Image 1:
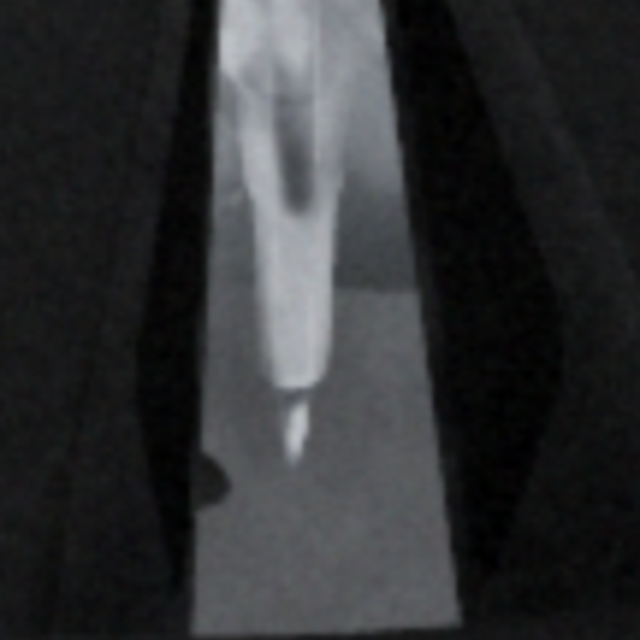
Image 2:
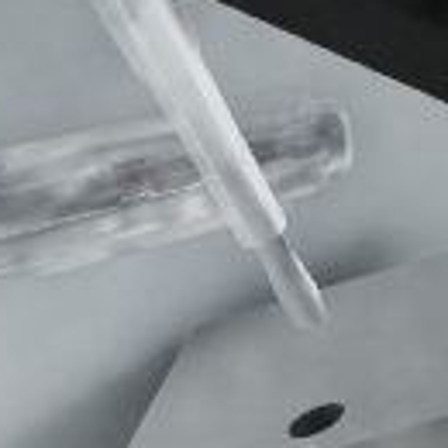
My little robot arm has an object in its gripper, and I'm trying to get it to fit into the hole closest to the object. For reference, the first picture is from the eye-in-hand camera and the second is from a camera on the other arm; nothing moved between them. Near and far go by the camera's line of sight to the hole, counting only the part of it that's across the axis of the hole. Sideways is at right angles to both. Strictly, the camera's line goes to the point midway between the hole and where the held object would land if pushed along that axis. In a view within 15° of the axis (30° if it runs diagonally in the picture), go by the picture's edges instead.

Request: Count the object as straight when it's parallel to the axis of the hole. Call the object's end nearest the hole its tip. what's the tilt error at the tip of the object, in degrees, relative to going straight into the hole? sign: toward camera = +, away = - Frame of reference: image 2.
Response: -18.1°

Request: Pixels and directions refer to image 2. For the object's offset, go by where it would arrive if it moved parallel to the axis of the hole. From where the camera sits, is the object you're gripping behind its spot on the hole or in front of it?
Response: Behind

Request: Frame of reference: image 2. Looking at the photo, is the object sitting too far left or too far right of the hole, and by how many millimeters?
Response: Too far right, 3 mm

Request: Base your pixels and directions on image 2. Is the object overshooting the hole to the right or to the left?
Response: right

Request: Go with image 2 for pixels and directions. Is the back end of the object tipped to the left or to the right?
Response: left
